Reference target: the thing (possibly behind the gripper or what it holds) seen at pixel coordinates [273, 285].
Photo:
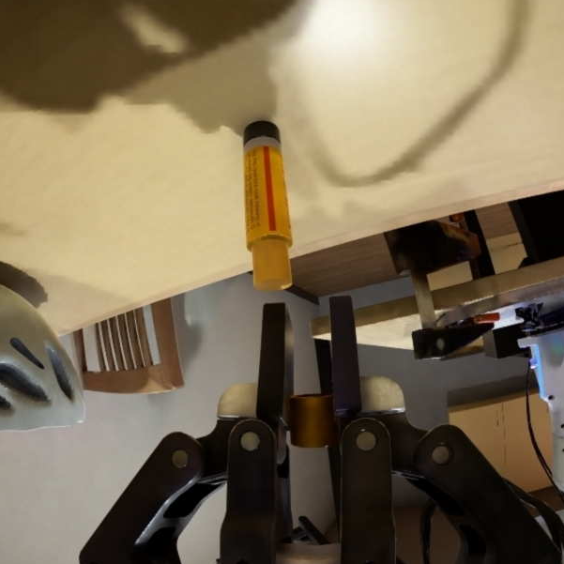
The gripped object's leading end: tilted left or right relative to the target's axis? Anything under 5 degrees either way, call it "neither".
neither
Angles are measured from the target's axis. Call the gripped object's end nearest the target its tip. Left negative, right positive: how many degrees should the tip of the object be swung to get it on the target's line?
-4°
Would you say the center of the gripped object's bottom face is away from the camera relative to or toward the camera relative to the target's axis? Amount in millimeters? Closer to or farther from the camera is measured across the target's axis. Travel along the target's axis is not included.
away, 8 mm
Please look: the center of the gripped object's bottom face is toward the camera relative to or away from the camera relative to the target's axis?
away
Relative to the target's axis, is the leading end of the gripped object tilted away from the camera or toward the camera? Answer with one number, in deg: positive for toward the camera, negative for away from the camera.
0
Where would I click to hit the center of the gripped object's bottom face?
[313, 395]
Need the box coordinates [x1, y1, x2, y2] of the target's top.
[254, 278, 292, 291]
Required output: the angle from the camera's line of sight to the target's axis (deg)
72 degrees
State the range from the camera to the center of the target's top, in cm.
9.2 cm
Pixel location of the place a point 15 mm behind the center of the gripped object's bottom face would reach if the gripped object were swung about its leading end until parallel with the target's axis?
[318, 441]
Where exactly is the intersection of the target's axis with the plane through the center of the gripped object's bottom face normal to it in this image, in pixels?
[285, 400]
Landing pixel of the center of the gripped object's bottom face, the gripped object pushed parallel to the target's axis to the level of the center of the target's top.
[300, 289]
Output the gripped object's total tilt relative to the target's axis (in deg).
4 degrees
